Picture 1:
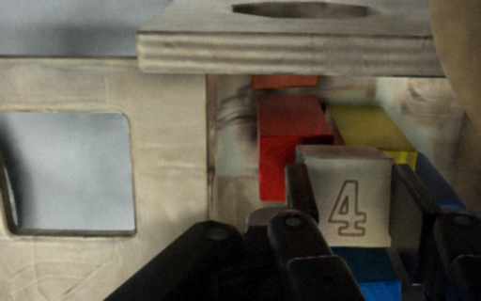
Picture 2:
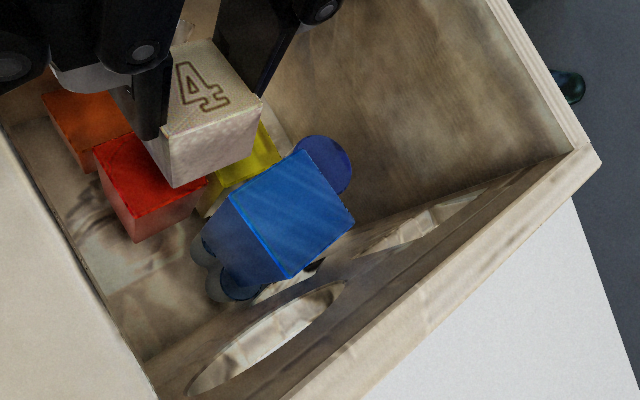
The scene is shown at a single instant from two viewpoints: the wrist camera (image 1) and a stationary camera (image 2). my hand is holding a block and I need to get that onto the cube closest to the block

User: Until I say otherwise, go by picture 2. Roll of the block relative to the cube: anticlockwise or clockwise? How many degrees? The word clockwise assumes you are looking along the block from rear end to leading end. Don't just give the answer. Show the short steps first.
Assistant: Across its leading end, its midline runs from [150, 155] to [229, 125]
Matched to the cube, that would run from [150, 156] to [229, 124]
So it's rolled about 2° clockwise
Answer: Clockwise, 2°
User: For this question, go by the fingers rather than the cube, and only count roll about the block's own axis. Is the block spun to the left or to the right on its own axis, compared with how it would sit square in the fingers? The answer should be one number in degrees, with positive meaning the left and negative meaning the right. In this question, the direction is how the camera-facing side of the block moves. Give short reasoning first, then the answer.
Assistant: Across its leading end, its midline runs from [150, 155] to [229, 125]
Square in the fingers, that would run from [150, 156] to [229, 124]
So it's rolled about 1° to the left
Answer: 1
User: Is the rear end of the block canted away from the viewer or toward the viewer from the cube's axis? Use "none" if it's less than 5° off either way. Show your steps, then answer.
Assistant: If it were straight, the block would be seen about 25° from end-on
It's seen about 36° from end-on
Its rear end leans 36 - 25 = 11° away from the viewer, so its leading end points toward the viewer
Answer: Away
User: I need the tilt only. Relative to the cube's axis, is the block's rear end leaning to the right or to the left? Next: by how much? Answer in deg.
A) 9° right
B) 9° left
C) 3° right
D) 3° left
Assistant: B
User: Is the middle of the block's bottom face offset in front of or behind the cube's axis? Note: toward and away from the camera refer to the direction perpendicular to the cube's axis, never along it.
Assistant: Behind
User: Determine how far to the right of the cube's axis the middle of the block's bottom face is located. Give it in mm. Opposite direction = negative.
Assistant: 10.3
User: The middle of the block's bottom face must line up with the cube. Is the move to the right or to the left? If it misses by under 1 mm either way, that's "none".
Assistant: Left
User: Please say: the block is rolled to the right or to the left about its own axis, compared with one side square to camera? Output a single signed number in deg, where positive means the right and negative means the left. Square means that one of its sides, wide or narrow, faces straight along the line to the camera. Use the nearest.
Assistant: 29
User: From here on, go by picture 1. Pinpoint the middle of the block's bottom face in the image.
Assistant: [333, 184]
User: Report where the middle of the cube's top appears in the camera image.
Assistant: [296, 169]
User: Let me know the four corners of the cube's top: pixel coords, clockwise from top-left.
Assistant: [259, 135], [334, 135], [331, 202], [259, 202]
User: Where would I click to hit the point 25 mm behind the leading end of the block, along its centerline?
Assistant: [346, 200]
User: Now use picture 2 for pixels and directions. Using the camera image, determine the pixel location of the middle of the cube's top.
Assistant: [153, 165]
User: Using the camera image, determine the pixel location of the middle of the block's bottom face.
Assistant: [192, 139]
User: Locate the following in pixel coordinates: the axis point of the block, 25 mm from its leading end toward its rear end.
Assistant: [192, 88]
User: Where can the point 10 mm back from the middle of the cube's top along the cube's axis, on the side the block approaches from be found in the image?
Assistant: [154, 155]
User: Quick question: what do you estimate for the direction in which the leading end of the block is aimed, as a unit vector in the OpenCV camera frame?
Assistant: [-0.29, 0.45, 0.84]
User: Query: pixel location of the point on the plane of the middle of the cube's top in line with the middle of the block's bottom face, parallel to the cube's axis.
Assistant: [188, 152]
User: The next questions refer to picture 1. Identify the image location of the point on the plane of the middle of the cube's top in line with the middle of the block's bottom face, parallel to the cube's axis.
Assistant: [329, 170]
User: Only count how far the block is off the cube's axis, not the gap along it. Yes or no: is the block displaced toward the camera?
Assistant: No
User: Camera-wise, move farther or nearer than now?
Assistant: Nearer
